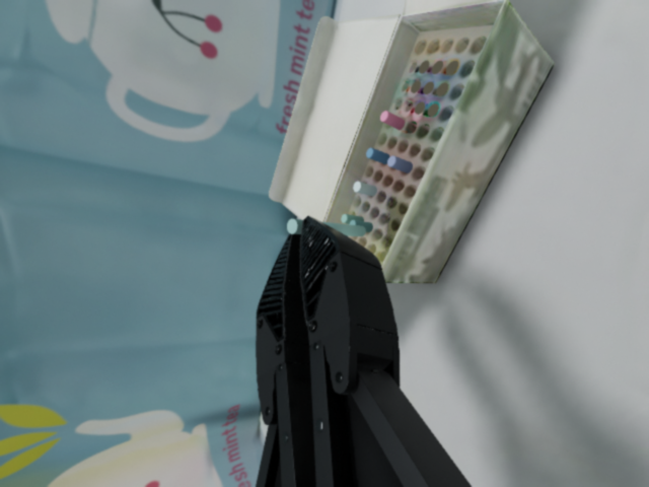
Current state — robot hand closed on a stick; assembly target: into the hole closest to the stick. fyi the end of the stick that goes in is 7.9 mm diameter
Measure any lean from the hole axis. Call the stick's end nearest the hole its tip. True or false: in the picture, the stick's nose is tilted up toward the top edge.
True

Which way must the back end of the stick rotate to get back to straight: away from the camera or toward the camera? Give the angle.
Away from the camera, 14°

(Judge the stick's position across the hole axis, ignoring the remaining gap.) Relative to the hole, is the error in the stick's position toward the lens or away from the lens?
Toward the lens

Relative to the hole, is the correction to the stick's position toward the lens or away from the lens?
Away from the lens
